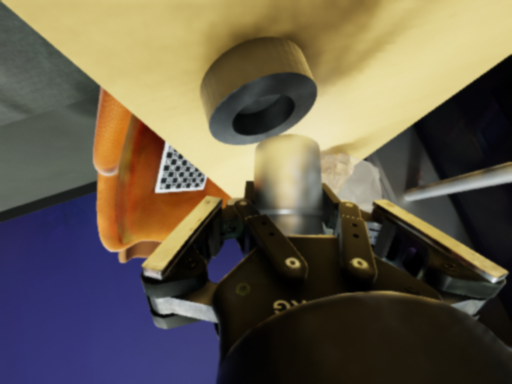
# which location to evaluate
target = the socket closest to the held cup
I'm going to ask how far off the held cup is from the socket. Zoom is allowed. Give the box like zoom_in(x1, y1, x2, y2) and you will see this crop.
zoom_in(150, 40, 400, 290)
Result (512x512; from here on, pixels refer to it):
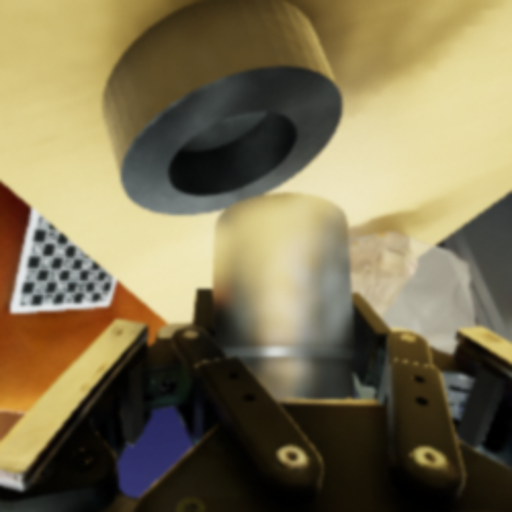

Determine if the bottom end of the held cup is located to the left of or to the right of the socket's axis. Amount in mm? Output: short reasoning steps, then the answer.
Leading end at (279, 216), socket at (232, 159)
Gap along the axis ≈ 29.5 mm
Pushed straight in, it lands at (256, 154)
Its miss has a component of 24.0 px to the right
Scale that way ≈ 2.42 px/mm
Offset = 24.0 / 2.42 = 9.9 mm
=> 9.9 mm right

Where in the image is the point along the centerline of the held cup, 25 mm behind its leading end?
(280, 275)

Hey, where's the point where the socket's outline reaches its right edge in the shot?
(296, 131)

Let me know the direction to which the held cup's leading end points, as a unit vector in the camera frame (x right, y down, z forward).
[0.01, -0.99, 0.16]

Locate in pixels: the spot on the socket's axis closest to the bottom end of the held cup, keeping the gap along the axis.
(255, 222)

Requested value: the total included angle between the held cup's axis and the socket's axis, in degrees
18
